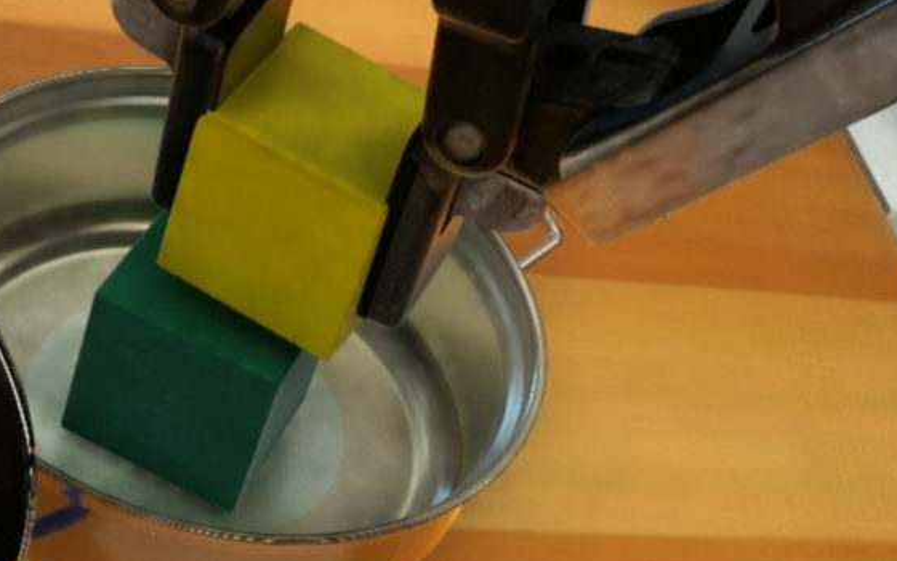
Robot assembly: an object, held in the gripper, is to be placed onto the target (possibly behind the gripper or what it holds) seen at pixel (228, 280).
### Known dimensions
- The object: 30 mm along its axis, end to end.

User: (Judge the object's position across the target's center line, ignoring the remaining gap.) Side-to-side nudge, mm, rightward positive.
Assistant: -7.4 mm
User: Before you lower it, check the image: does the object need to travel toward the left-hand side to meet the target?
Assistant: Yes
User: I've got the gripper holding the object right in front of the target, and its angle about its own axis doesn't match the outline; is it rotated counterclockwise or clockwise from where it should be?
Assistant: It's rotated 5.5° clockwise from where it should be.
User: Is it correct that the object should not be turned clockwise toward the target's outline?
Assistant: Yes
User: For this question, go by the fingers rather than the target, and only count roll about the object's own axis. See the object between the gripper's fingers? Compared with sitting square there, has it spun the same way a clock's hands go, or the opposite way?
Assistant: It has spun the same way as a clock's hands, by 2.8°.
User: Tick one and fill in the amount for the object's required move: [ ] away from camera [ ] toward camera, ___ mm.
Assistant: Toward camera, 3.5 mm
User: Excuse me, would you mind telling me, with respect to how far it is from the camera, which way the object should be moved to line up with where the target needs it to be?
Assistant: Nearer the camera
